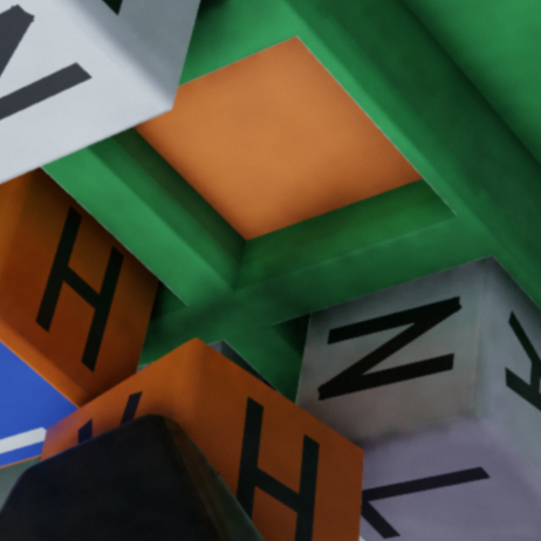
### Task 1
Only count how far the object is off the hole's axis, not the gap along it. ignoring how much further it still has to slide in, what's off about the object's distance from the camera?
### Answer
it's too far

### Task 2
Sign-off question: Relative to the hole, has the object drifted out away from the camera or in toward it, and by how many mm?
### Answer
Out away from the camera, 14 mm

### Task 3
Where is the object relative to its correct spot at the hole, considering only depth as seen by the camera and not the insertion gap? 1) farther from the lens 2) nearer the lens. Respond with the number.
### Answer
1

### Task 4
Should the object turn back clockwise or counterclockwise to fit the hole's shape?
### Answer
clockwise

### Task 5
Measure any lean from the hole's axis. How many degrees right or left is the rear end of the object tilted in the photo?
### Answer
3° right.

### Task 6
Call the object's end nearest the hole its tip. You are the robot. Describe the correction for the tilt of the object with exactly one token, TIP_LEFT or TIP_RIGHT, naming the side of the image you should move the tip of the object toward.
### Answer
TIP_RIGHT

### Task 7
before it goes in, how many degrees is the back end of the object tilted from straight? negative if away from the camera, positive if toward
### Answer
+4°

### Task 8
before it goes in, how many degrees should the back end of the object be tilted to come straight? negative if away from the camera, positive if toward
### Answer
-4°

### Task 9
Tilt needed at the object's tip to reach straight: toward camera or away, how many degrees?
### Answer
Toward, 4°
